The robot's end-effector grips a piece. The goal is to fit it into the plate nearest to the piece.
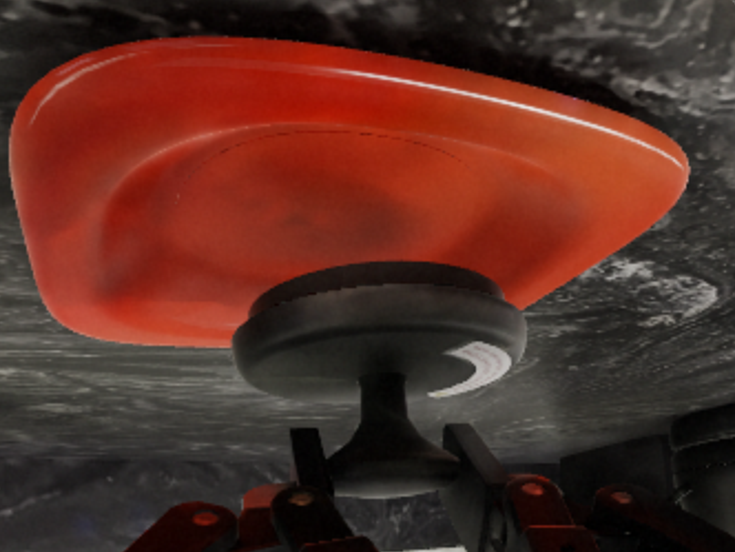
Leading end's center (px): (376, 314)
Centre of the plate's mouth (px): (328, 268)
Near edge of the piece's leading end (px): (376, 261)
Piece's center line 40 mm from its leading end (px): (387, 469)
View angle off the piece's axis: 70°

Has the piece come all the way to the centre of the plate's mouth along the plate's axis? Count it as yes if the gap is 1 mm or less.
No
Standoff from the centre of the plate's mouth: 11.2 mm
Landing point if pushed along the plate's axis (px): (372, 274)
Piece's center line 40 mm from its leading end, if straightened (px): (389, 469)
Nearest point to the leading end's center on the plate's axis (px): (331, 309)

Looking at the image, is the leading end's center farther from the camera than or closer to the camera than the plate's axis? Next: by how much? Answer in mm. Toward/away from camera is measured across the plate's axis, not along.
Farther, 6.4 mm

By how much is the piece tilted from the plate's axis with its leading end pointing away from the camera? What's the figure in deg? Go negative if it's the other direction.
1
